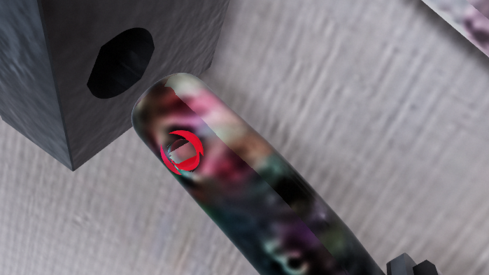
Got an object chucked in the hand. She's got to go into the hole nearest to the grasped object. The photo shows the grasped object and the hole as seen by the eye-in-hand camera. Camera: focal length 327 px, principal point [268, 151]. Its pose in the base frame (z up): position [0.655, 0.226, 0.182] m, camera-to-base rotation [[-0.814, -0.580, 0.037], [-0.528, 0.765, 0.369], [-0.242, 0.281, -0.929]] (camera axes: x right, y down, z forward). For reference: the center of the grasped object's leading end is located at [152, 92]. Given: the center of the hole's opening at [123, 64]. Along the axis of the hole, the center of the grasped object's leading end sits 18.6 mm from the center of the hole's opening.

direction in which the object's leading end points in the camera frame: [-0.72, -0.69, -0.08]
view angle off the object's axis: 74°
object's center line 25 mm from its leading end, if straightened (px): [216, 138]
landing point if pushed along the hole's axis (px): [104, 58]
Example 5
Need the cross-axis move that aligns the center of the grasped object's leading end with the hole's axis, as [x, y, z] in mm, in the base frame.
[0.0, 2.9, -10.9]
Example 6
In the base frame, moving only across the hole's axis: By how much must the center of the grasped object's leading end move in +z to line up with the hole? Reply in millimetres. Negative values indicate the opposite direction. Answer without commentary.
-10.9
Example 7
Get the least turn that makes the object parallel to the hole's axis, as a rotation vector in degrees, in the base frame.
[0, 3, 10]
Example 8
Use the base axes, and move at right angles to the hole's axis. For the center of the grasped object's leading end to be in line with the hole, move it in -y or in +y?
+y
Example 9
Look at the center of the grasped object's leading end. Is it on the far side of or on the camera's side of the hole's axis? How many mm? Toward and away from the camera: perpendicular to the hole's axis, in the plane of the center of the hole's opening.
11.1 mm to the camera's side
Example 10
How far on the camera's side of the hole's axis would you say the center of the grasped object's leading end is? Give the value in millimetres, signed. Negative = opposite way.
+11.1
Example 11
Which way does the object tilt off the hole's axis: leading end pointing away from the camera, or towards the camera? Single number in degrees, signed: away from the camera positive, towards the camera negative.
-7
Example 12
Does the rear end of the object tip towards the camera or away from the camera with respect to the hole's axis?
away
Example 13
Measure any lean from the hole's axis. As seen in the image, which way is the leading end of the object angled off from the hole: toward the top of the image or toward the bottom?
top
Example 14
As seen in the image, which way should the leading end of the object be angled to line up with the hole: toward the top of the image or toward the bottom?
bottom
